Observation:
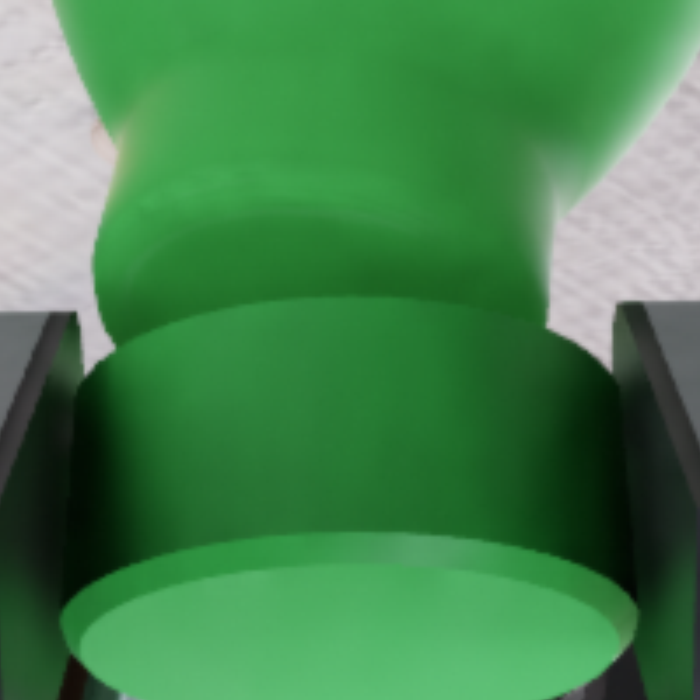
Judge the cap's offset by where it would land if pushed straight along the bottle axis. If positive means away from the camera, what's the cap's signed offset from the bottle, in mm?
+4.1 mm
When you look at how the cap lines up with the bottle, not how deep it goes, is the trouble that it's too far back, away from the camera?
Yes
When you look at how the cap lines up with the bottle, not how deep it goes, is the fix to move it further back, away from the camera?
No
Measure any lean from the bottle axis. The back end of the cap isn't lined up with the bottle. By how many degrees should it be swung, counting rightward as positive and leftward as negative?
-8°
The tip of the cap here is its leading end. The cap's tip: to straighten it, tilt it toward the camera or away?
Away, by 8°.
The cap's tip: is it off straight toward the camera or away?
Toward, by 8°.
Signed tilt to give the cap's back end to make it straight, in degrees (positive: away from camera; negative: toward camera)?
-8°
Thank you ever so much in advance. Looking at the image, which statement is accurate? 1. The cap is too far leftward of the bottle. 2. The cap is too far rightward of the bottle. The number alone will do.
2
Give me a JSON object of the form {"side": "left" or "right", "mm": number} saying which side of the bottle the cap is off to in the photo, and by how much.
{"side": "right", "mm": 3.5}
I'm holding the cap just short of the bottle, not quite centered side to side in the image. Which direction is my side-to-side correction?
Leftward.
